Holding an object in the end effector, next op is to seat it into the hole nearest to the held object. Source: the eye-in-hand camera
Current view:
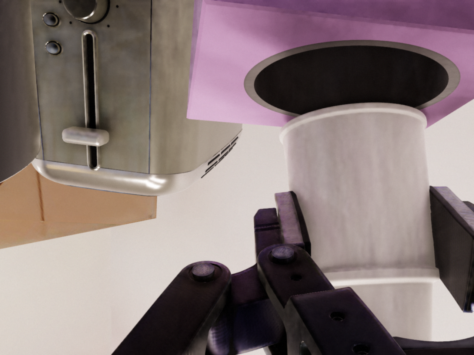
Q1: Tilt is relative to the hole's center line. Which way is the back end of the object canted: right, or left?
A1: It's canted right.
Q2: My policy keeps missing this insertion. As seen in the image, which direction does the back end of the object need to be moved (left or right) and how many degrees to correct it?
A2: Left, 5 degrees
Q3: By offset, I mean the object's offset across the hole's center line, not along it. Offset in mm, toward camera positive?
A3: -25 mm
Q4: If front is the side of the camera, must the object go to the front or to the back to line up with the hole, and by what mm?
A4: To the front, 25 mm.
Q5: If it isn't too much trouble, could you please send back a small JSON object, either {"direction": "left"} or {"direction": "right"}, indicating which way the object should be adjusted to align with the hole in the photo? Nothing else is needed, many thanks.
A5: {"direction": "left"}
